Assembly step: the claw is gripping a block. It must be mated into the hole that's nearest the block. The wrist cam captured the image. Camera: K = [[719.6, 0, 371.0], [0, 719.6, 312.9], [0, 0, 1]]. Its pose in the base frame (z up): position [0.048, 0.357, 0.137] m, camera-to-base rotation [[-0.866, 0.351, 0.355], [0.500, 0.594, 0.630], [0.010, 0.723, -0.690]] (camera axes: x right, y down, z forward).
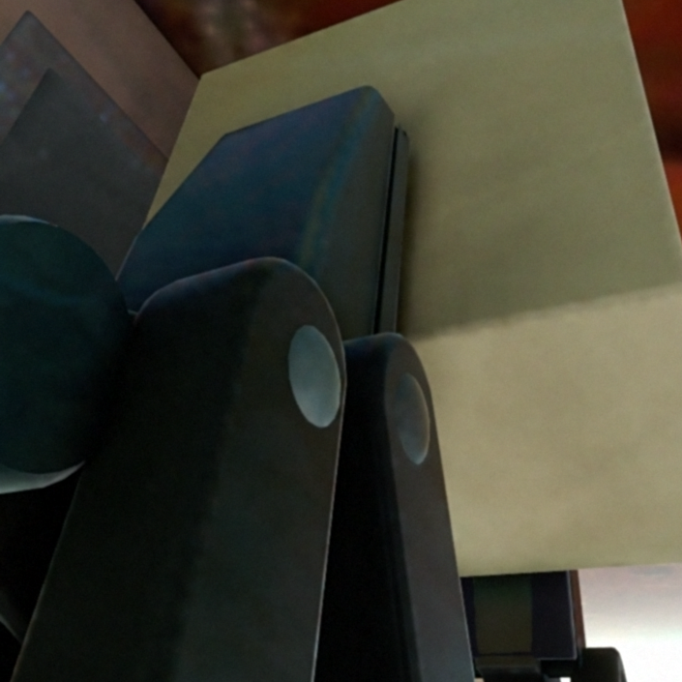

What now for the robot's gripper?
Tilt the block's tail end 10° toward the top of the picture, pivoting on its leading end. Twist it 3° clockwise, as seen from its tail end. Shift the block 7 mm toward the top of the picture and 14 mm to the near side. Then slide it straight in.

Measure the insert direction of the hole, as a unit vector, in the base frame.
[1.00, 0.00, 0.00]

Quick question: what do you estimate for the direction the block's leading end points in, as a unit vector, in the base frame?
[0.99, -0.11, -0.13]

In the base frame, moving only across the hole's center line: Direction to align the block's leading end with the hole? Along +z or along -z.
+z
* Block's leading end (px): (265, 335)
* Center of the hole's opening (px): (151, 336)
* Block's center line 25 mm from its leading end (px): (412, 305)
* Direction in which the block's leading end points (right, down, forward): [-0.91, 0.19, 0.37]
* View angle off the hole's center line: 53°
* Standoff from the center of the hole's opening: 10 mm
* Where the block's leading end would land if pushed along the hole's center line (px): (217, 355)
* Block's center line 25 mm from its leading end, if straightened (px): (404, 277)
